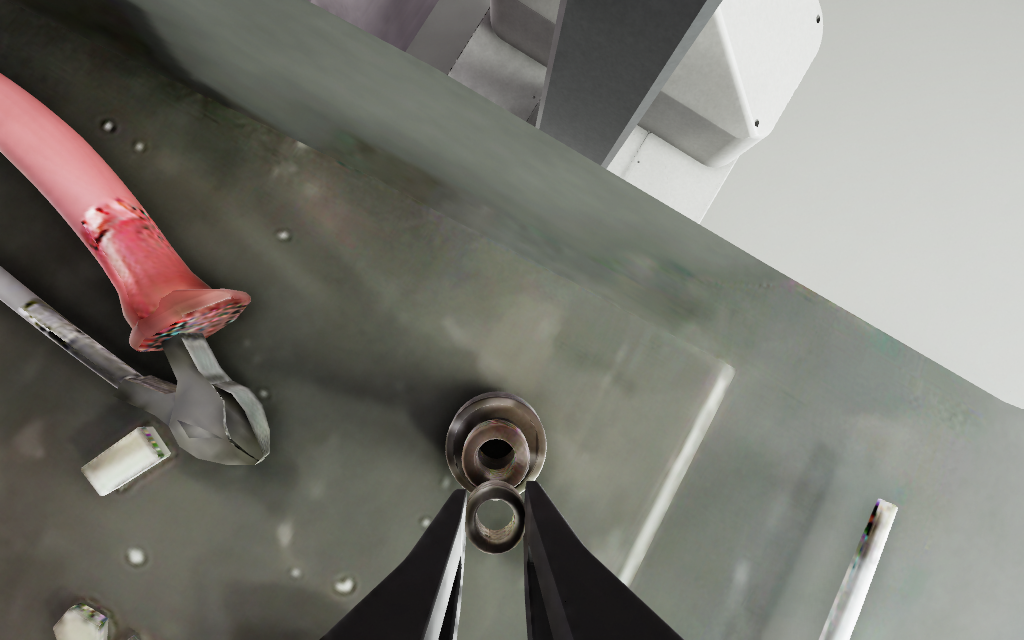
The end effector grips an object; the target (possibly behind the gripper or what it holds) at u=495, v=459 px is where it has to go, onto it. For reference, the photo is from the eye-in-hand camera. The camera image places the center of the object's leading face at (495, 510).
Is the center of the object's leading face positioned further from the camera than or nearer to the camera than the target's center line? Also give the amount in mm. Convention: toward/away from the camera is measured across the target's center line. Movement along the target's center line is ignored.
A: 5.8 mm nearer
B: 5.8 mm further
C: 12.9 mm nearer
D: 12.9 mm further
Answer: D
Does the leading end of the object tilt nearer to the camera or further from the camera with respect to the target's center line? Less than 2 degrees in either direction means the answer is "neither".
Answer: further
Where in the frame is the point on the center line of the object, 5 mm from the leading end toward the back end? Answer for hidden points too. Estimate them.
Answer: (495, 516)
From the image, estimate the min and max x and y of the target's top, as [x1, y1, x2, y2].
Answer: [461, 425, 530, 494]
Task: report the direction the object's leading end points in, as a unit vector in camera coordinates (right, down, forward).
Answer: [-0.04, 0.16, 0.99]
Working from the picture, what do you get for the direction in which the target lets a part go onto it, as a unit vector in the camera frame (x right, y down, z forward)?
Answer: [-0.04, 0.02, 1.00]
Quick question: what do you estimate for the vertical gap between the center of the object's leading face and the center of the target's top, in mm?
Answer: 2.5 mm
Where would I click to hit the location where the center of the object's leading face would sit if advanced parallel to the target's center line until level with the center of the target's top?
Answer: (495, 506)
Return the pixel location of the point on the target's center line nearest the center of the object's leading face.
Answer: (496, 462)
